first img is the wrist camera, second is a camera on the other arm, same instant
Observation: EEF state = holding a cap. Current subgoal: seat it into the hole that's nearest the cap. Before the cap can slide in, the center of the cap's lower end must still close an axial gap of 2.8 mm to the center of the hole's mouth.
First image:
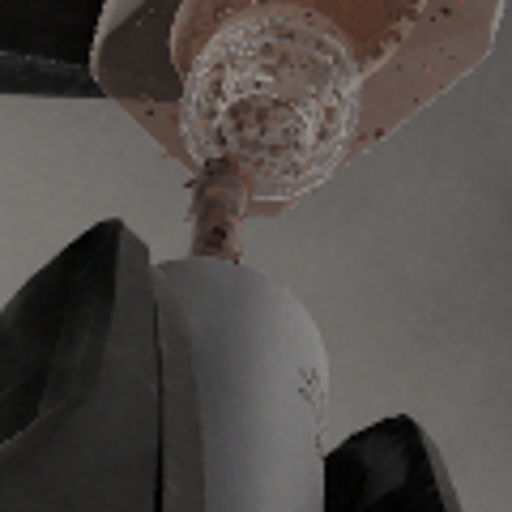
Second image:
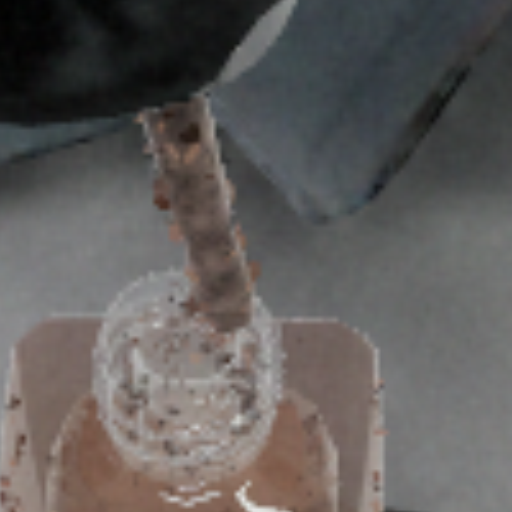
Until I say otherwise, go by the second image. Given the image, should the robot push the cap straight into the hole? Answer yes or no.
No. Swing the cap's back end 9.9° to the right, pivoting on its leading end. Move the cap 2.3 mm to the left and 0.6 mm away from the viewer. Then push it straight in.
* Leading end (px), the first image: [225, 173]
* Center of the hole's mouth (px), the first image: [261, 137]
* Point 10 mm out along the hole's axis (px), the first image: [238, 220]
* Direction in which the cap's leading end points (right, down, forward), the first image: [0.10, -0.44, 0.89]
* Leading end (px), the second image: [224, 315]
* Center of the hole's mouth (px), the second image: [186, 334]
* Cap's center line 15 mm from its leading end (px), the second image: [177, 142]
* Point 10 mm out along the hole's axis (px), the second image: [184, 228]
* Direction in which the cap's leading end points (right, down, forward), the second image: [0.17, 0.45, 0.88]
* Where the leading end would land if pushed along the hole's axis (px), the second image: [224, 342]
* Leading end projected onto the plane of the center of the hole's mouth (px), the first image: [232, 151]
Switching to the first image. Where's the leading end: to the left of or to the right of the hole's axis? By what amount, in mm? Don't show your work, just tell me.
Left, 1.7 mm
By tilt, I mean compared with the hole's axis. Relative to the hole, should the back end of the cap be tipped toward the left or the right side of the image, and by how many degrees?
Toward the left side, 4.9 degrees
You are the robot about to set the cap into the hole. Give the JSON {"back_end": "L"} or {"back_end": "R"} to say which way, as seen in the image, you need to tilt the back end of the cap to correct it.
{"back_end": "L"}
